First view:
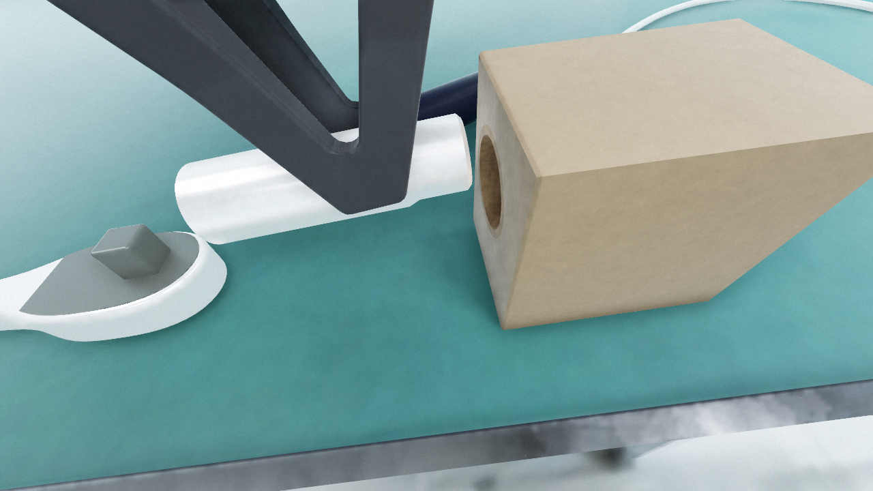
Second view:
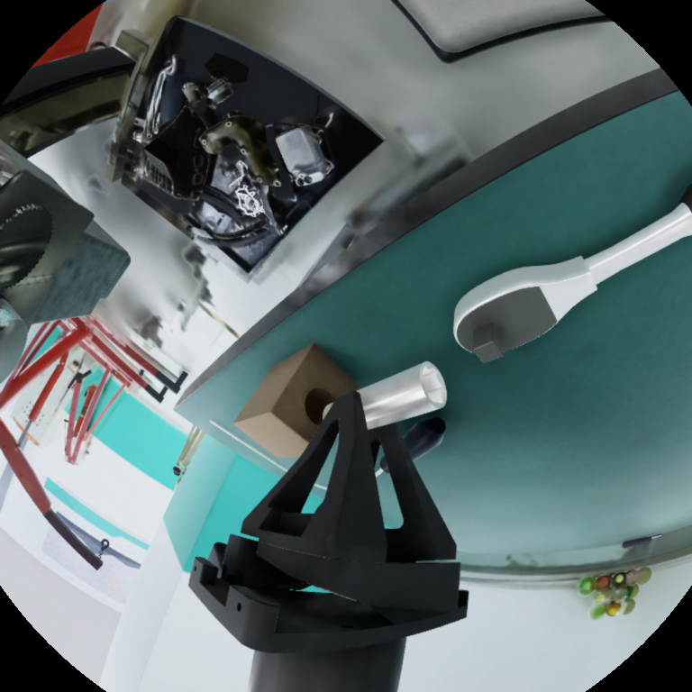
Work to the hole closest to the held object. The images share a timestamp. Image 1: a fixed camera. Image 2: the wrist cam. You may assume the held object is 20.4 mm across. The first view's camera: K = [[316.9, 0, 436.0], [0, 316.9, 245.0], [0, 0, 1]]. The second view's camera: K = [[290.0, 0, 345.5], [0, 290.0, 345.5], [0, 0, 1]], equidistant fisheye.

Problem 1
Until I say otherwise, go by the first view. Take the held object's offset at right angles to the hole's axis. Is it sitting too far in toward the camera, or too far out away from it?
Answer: Too far out away from it
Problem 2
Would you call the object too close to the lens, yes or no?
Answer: No
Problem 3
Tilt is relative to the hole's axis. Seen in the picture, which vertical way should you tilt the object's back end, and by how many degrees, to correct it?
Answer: Up, 3.7°
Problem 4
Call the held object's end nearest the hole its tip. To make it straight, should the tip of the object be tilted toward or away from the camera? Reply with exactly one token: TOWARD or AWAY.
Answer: AWAY
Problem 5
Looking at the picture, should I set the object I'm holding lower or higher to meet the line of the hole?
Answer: lower
